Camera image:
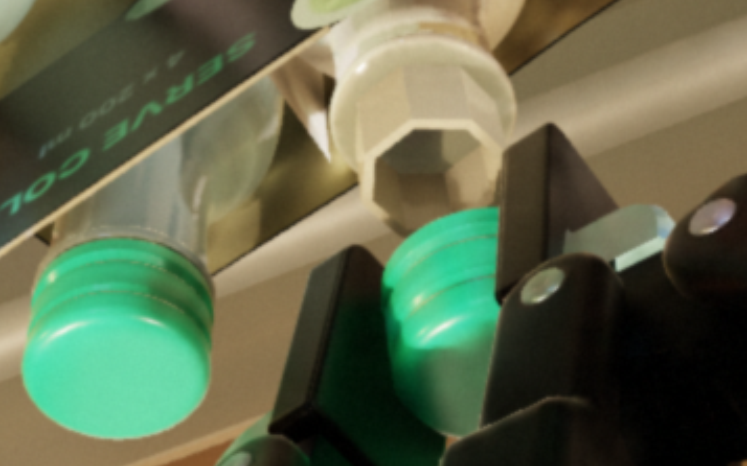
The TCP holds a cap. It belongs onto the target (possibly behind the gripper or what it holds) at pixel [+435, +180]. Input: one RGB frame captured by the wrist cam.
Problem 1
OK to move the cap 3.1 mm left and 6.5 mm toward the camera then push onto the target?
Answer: Not yet. Tilt the cap's tail end 4.8° toward the camera, pivoting on its leading end. Then make that move, and guide it straight on.

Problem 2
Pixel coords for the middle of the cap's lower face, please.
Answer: [480, 280]

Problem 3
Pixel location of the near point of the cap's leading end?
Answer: [466, 207]

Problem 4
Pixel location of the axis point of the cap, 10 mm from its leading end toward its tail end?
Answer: [492, 338]

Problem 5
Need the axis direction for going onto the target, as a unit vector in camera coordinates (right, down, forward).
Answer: [-0.17, -0.64, 0.75]

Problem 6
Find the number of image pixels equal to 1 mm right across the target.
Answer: 7.6

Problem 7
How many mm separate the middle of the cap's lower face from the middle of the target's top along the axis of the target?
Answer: 14.0 mm

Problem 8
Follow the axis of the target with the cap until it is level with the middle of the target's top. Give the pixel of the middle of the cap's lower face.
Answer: [466, 214]

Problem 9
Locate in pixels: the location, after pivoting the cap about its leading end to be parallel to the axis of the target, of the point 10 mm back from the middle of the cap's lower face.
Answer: [491, 333]
